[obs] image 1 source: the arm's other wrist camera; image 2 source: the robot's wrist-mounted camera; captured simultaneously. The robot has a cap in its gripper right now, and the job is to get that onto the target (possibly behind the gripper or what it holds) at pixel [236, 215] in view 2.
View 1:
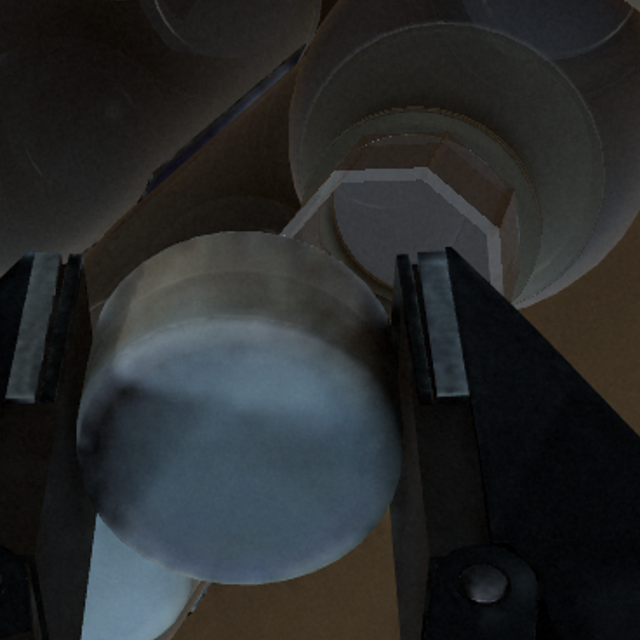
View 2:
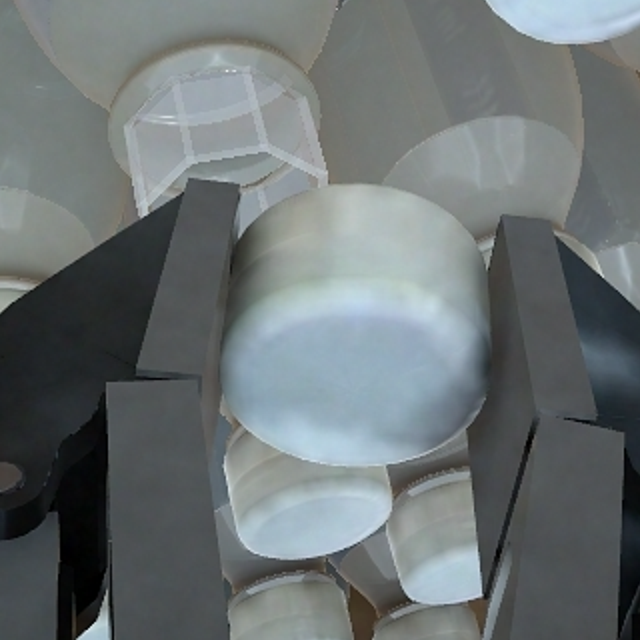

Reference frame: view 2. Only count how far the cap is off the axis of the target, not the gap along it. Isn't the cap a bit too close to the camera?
Yes
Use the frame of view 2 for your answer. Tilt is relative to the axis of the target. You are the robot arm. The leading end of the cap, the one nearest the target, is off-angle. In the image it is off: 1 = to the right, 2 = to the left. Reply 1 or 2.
1
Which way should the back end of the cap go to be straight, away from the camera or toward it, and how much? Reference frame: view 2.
Away from the camera, 11.1 degrees.
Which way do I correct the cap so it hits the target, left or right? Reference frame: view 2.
left
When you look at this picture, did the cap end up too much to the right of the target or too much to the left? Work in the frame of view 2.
right
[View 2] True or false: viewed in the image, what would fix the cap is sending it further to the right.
False
